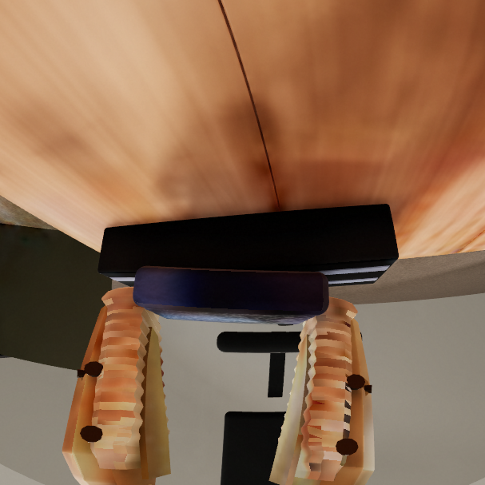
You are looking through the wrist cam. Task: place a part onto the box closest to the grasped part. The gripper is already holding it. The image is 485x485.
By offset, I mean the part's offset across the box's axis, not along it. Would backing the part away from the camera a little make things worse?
No

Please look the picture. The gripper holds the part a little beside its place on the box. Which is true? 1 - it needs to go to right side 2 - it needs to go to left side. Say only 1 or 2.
1
